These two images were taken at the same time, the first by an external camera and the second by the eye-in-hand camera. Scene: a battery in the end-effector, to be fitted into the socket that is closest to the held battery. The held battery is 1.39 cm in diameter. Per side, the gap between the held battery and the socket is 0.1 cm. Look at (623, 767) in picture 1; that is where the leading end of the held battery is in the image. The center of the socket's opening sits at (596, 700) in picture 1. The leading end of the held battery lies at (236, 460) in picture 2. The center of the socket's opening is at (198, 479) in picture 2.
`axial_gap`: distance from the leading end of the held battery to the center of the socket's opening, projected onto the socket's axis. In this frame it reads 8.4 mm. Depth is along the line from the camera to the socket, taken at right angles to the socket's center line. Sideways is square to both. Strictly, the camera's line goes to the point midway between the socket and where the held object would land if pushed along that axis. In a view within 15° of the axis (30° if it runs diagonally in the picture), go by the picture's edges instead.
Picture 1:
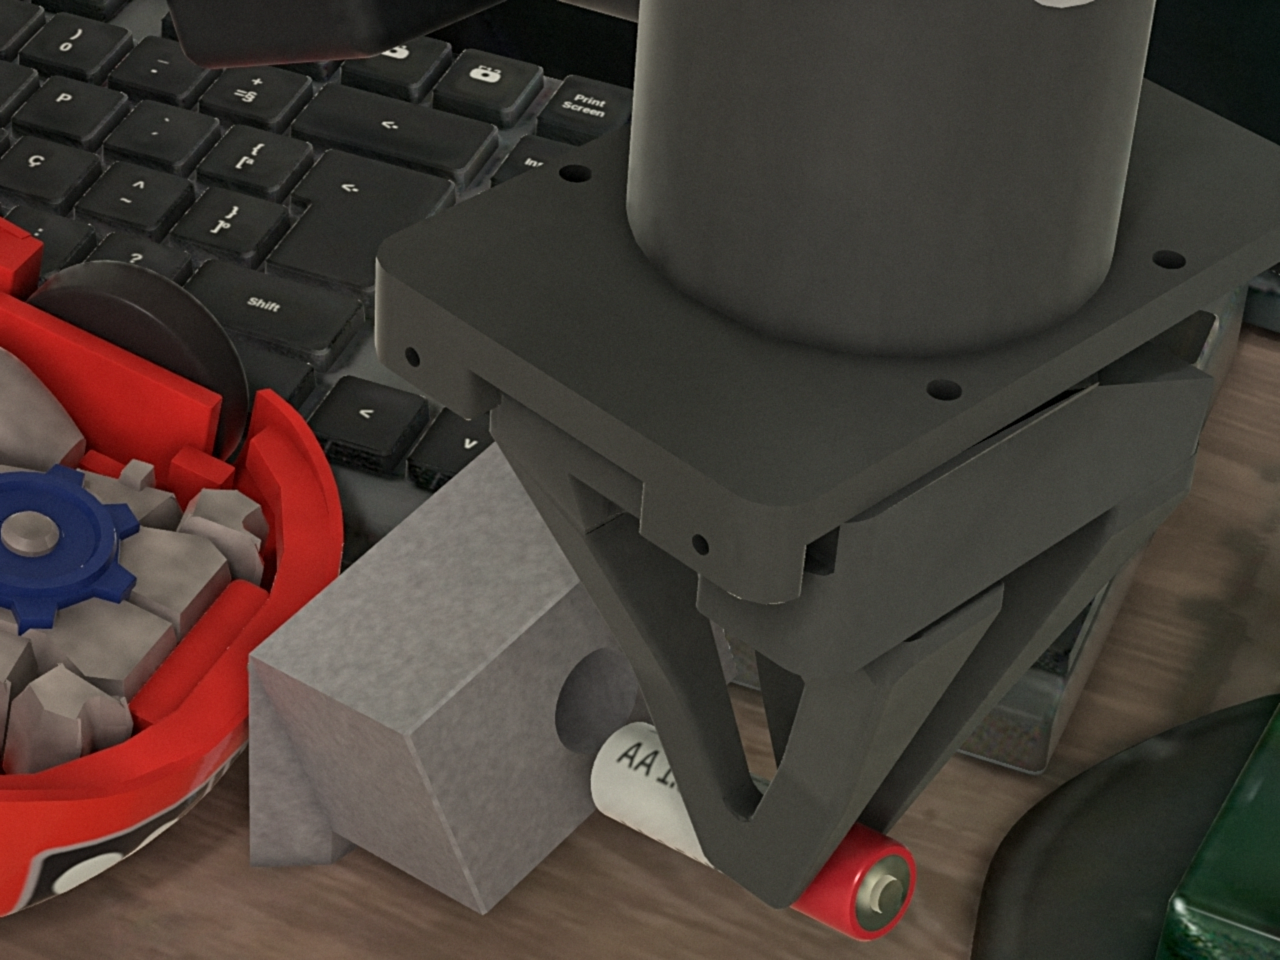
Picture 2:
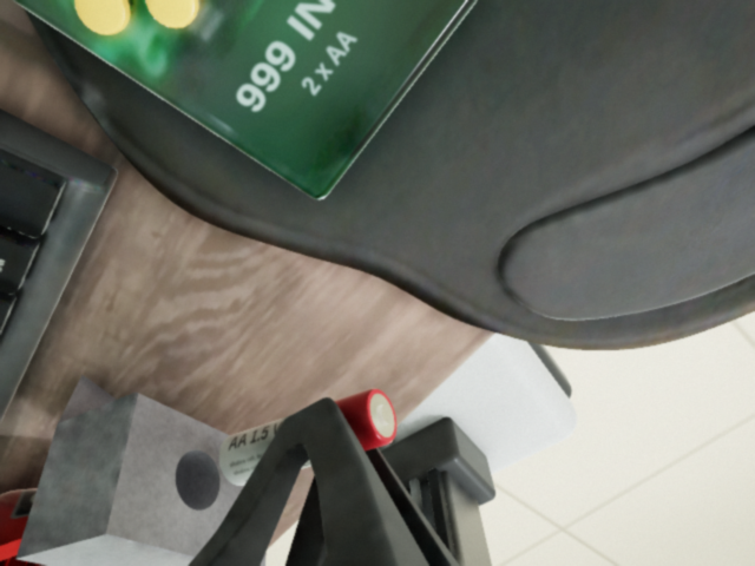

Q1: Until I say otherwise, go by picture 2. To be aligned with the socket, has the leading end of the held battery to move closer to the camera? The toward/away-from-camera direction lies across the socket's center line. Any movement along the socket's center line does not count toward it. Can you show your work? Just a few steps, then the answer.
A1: Picture 2: leading end at (236, 460), socket at (198, 479)
Picture 1: leading end at (623, 767), socket at (596, 700)
Let g be the gap along the axis, d the offset away from picture 2's camera, and s the offset downward in picture 2
s ≈ -2.0 mm
In picture 2 it looks 10.7 mm out along the axis: 0.7 g + 0.71 d + 0.01 s = 10.7
In picture 1 it looks 6.8 mm across the axis (down is positive): 1.0 d - 0.04 s = 6.8
Solving: g = 8.5 mm, d = 6.7 mm
So: yes
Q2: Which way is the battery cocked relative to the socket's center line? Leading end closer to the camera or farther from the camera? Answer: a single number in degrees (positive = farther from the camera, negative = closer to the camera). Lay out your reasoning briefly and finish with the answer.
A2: Leading end at (236, 460)
50 mm back along its center line: (387, 413)
If it were straight, that would be at (388, 413)
The difference has a component of 0.9 px closer to the camera
At about 1.95 px/mm, that's 0.9 / 1.95 = 0.5 mm
Its back end leans asin(0.5 / 50) = 1° that way, so its leading end points farther from the camera
So: +1
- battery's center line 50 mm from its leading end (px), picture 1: (890, 896)
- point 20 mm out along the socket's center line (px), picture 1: (696, 748)
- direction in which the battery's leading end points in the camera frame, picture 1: [-0.70, -0.28, 0.66]
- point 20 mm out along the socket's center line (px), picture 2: (253, 463)
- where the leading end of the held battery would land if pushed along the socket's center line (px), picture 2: (214, 467)
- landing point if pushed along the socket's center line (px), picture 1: (582, 747)
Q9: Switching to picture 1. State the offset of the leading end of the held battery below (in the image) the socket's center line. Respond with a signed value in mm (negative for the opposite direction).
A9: +6.8
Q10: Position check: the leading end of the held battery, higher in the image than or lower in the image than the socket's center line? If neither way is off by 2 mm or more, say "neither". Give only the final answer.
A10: lower
